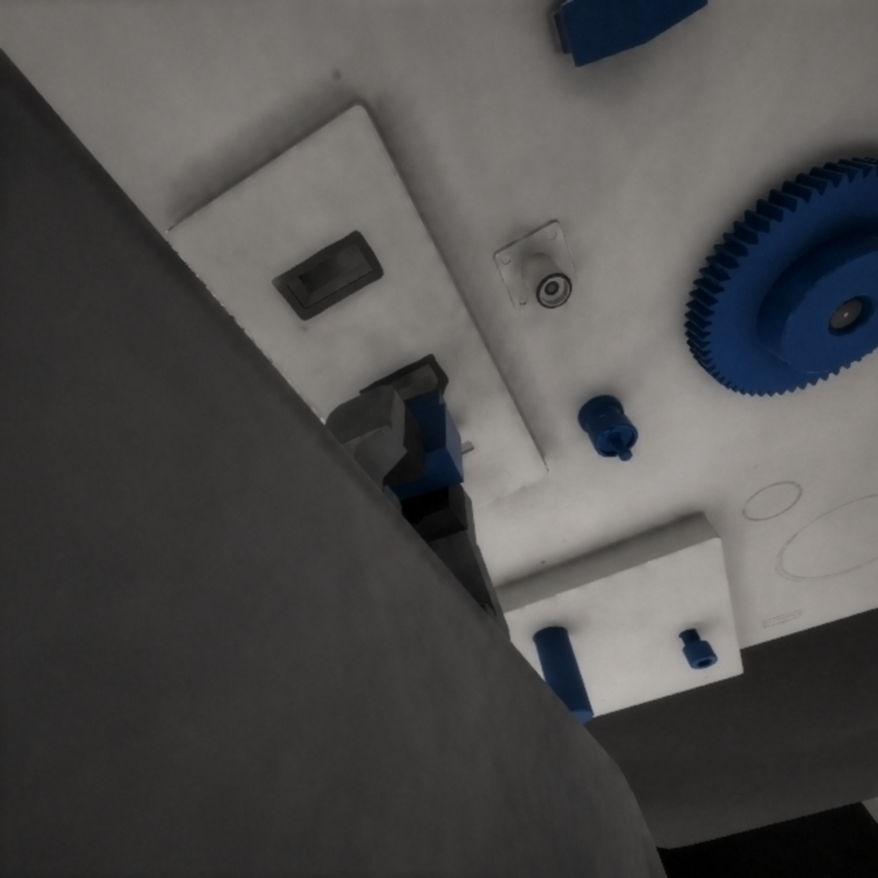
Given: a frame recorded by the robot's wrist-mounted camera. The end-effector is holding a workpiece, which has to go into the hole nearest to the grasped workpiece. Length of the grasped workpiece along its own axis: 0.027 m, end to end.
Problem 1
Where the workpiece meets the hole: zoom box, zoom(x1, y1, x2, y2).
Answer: zoom(330, 320, 470, 460)
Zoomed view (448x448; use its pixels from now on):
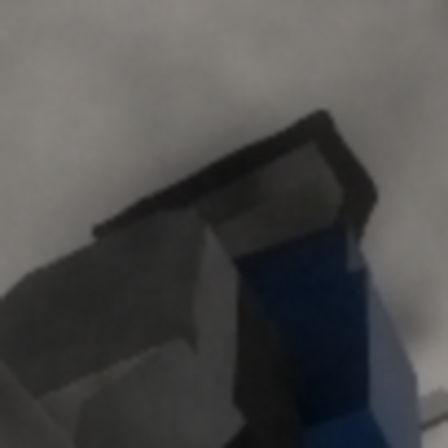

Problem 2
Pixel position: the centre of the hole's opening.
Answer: (246, 230)

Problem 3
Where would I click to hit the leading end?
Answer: (273, 285)

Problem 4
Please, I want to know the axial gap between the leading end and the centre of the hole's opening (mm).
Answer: 4.7

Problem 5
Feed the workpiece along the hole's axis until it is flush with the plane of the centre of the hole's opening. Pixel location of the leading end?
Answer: (269, 254)

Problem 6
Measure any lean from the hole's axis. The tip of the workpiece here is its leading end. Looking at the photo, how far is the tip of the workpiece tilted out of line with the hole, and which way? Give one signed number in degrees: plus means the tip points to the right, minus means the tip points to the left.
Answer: 4.9°

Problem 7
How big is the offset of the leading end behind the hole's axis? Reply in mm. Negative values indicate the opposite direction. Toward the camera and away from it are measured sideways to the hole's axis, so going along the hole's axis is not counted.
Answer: 2.7

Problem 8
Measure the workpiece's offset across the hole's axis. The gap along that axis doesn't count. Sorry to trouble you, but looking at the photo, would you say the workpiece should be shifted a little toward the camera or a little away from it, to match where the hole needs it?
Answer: toward
